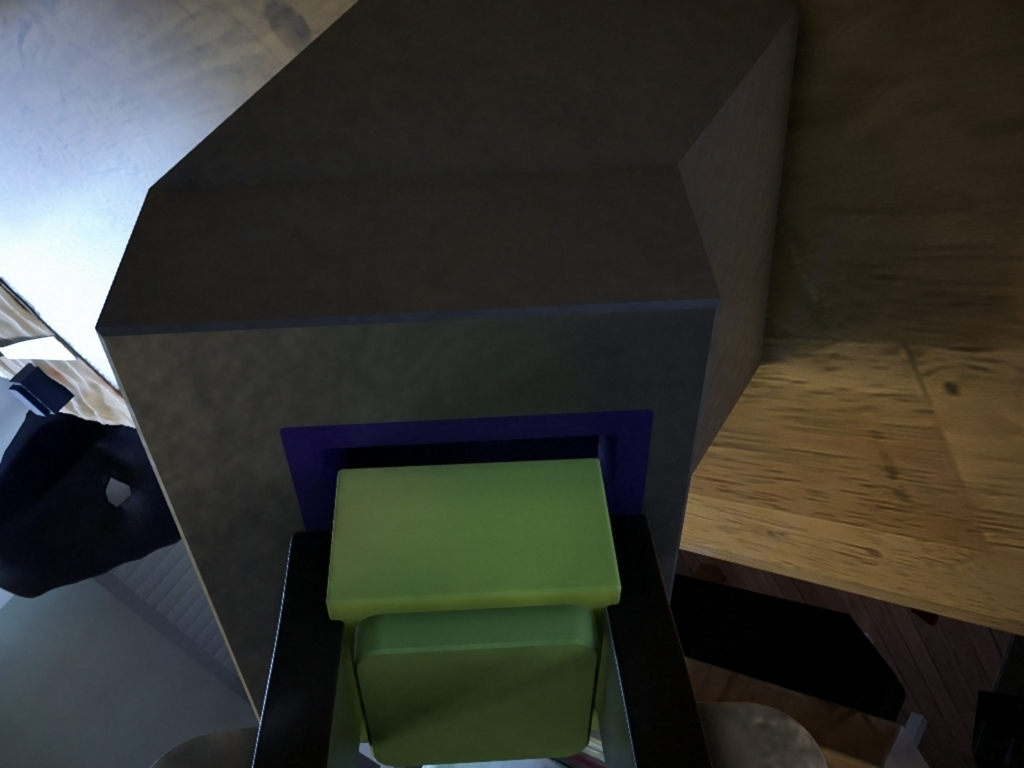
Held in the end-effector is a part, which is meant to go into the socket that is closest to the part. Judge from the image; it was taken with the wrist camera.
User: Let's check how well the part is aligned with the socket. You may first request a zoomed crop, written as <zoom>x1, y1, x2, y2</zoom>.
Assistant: <zoom>250, 270, 740, 760</zoom>
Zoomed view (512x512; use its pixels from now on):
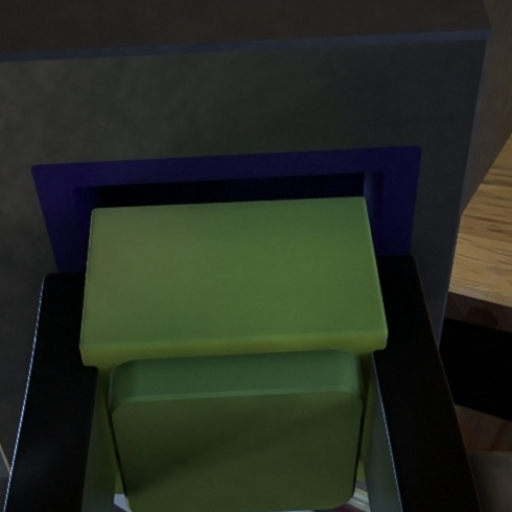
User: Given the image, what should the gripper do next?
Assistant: It's lined up and straight, so push it straight in.
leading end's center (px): (232, 285)
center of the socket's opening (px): (235, 275)
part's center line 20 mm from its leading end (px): (238, 428)
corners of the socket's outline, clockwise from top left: (71, 187), (384, 171), (370, 347), (111, 361)
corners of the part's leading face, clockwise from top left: (91, 207), (365, 195), (350, 350), (119, 362)
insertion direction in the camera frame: [-0.05, -0.69, 0.72]
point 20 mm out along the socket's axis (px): (240, 416)
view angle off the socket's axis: 52.7°
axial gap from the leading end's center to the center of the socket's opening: 1.6 mm
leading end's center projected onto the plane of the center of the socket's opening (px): (232, 274)
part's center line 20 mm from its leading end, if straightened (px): (236, 429)
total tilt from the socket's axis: 0.9°
